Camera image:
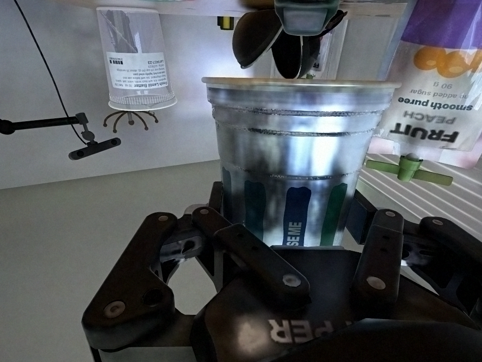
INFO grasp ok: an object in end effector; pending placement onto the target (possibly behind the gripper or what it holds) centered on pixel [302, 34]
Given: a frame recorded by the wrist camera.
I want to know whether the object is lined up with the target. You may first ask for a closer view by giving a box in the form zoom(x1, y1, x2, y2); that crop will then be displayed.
zoom(140, 0, 430, 290)
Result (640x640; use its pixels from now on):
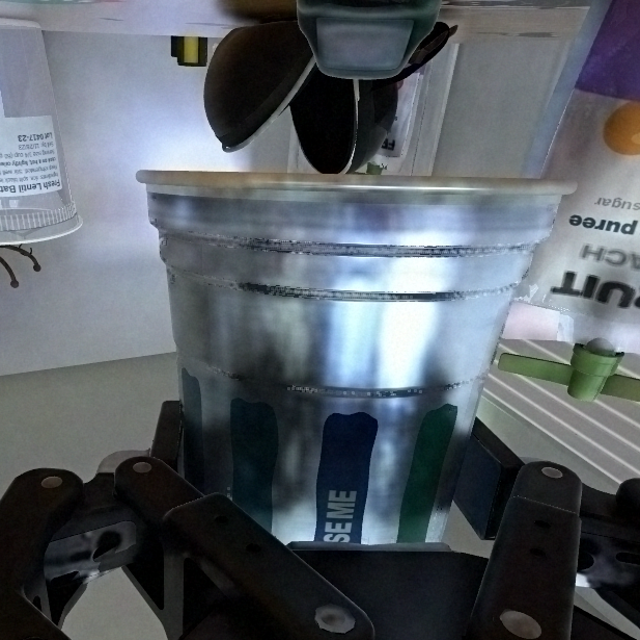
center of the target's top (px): (358, 76)
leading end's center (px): (341, 173)
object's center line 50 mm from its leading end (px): (322, 374)
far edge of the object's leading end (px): (343, 174)
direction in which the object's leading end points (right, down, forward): [0.02, -0.92, -0.38]
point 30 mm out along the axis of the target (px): (339, 215)
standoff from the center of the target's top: 19.5 mm
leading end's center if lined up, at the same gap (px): (345, 170)
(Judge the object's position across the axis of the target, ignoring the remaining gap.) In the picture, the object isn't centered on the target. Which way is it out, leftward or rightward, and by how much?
Leftward, 0.8 mm
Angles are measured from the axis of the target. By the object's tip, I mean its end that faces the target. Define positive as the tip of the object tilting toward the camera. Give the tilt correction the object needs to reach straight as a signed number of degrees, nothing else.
9
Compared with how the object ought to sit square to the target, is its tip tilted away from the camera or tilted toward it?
Away from the camera
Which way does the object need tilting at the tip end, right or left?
Right
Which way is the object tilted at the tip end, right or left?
Left
